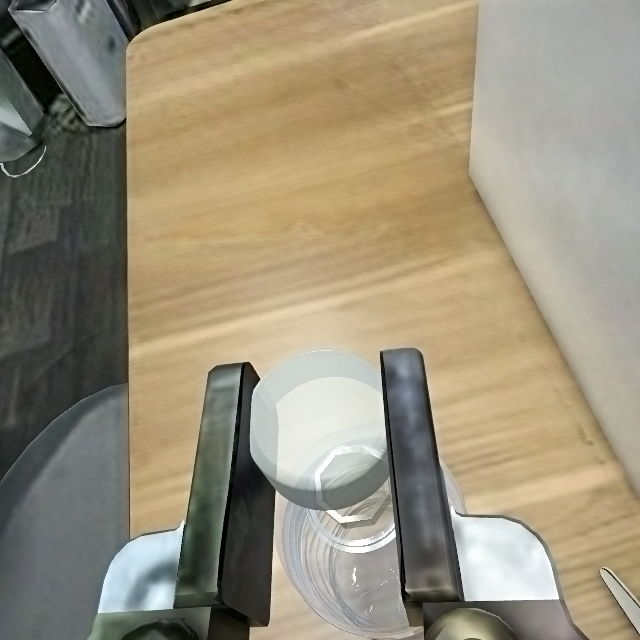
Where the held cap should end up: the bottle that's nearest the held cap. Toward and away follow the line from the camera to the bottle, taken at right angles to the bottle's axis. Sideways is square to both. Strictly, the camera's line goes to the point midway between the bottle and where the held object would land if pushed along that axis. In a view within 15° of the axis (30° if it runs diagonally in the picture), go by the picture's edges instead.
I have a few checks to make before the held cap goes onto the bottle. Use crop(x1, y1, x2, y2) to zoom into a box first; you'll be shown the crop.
crop(250, 360, 530, 640)
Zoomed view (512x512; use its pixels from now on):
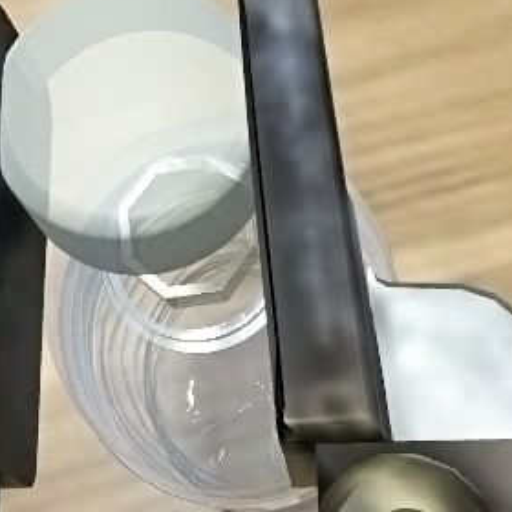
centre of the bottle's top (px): (185, 225)
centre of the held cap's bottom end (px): (144, 143)
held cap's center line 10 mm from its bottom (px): (125, 97)
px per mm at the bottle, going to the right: 7.1
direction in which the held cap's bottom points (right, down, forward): [0.18, 0.59, 0.79]
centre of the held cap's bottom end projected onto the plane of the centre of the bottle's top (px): (203, 262)
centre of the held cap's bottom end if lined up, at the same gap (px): (119, 95)

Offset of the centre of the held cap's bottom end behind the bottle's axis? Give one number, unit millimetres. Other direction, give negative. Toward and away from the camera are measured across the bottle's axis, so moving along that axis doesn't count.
-5.8

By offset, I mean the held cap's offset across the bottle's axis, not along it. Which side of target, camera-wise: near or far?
Near.

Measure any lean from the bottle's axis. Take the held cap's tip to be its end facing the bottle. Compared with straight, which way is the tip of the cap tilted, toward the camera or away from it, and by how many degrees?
Toward the camera, 4°

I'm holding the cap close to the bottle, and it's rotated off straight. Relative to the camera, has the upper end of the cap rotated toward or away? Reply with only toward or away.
away
